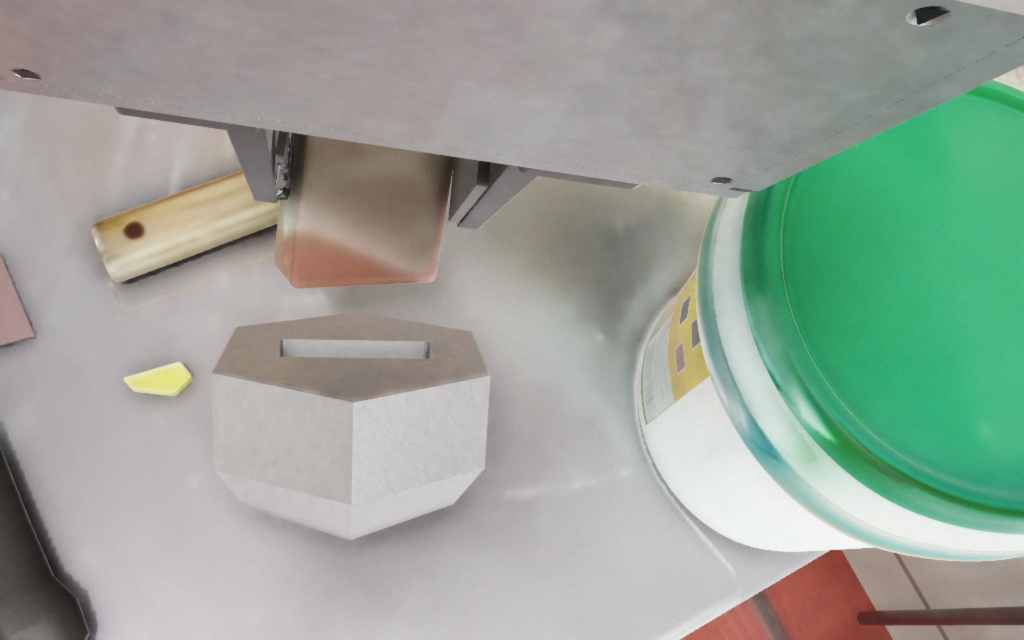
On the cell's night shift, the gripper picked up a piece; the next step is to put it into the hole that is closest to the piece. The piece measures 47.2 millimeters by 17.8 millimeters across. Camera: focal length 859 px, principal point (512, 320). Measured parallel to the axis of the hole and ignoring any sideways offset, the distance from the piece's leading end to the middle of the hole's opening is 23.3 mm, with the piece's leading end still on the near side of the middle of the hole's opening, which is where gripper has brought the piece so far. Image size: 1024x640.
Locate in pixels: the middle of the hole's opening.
(355, 348)
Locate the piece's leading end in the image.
(355, 276)
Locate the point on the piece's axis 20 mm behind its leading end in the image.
(362, 215)
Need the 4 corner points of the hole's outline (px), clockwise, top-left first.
(280, 339), (429, 341), (433, 358), (274, 356)
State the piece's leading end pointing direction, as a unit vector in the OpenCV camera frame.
[-0.18, 0.91, 0.38]
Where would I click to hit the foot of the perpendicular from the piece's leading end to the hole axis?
(357, 276)
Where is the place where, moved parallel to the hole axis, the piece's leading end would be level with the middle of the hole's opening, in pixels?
(354, 349)
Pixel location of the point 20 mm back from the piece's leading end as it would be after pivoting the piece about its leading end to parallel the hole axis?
(356, 212)
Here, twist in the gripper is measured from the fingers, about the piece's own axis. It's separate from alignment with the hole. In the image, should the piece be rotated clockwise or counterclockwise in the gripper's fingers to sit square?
clockwise
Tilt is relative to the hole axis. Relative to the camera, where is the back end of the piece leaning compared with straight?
Toward the camera
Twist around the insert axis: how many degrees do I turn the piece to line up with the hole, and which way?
22.2°, clockwise
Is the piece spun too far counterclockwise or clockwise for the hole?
Counterclockwise
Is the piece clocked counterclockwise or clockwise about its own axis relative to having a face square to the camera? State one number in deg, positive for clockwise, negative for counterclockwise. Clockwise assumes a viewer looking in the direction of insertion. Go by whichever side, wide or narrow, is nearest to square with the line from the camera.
-23.3
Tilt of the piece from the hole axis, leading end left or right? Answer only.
Left
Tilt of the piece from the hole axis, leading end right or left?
Left
